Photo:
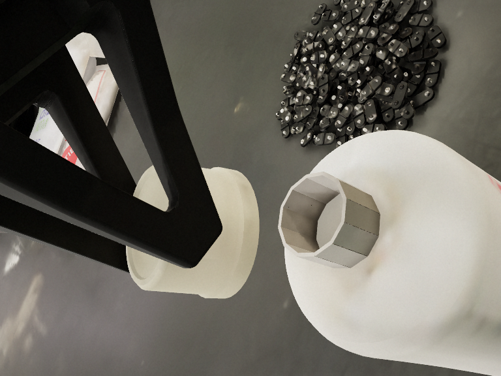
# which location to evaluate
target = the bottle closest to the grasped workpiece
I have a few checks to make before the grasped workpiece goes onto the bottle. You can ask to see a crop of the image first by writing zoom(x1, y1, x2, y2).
zoom(120, 76, 420, 376)
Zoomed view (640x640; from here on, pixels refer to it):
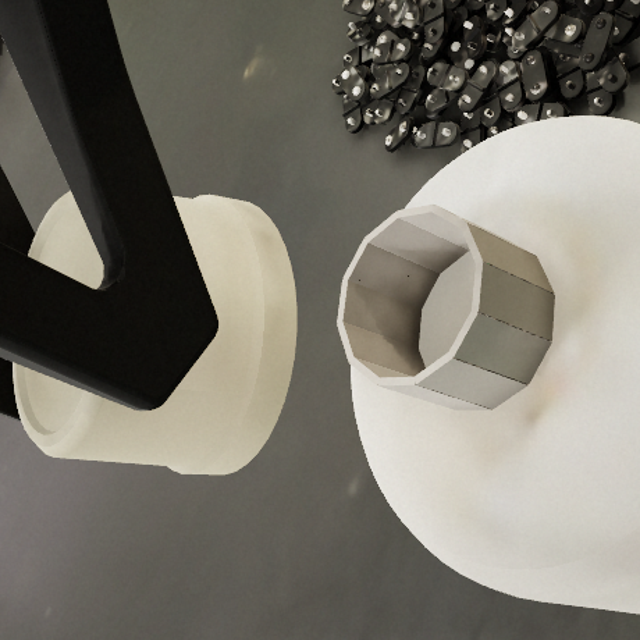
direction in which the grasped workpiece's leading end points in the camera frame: [0.84, 0.15, 0.52]
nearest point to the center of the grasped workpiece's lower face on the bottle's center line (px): (238, 227)
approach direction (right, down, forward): [0.72, 0.29, 0.63]
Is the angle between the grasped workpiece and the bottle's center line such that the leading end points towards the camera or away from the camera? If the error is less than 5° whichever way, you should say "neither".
towards
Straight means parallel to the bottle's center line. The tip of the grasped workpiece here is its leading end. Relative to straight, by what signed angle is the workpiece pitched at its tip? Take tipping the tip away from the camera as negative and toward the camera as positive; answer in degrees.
+8°
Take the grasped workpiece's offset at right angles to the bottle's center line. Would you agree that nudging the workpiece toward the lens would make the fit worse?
Yes
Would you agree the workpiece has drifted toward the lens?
Yes
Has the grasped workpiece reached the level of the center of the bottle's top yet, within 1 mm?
no
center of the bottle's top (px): (406, 294)
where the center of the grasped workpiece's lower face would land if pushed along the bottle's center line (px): (399, 390)
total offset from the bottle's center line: 16.6 mm
